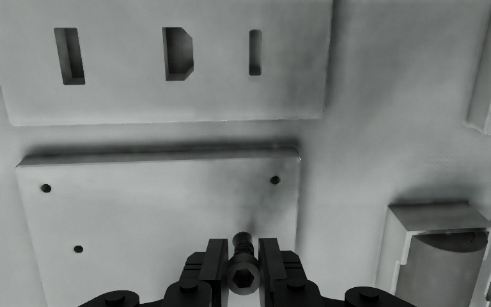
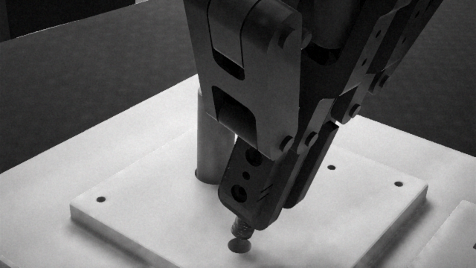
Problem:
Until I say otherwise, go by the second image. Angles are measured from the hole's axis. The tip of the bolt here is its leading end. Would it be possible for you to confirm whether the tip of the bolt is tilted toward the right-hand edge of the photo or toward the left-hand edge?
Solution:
It is tilted toward the left-hand edge.
